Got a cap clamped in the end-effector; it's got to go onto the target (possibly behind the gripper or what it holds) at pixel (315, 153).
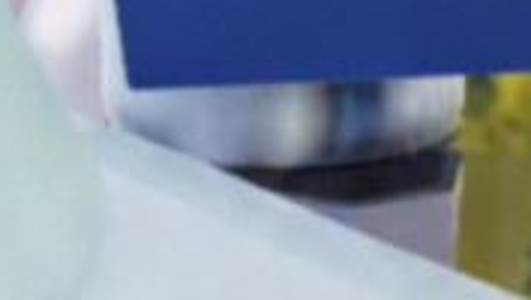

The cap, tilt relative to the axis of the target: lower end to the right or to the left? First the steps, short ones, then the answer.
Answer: Lower end at [280, 120]
10 mm back along its center line: [277, 13]
If it were straight, that would be at [286, 14]
The difference has a component of 8.5 px to the left
At about 11.36 px/mm, that's 8.5 / 11.36 = 0.7 mm
Its top leans asin(0.7 / 10) = 4° that way, so its lower end points to the right
=> Right
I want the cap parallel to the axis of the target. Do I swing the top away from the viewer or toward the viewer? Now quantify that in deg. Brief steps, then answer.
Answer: If it were straight, the cap would be seen about 72° from end-on
It's seen about 75° from end-on
Its top leans 75 - 72 = 3° away from the viewer, so its lower end points toward the viewer
=> Toward, 3°
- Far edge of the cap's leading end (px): [285, 78]
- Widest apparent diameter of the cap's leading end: 359 px
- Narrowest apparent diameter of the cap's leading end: 95 px
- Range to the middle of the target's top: 14.9 cm
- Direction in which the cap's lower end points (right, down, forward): [0.06, 0.98, 0.17]
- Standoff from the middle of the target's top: 2.3 mm
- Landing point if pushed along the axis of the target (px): [279, 144]
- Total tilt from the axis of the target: 5°
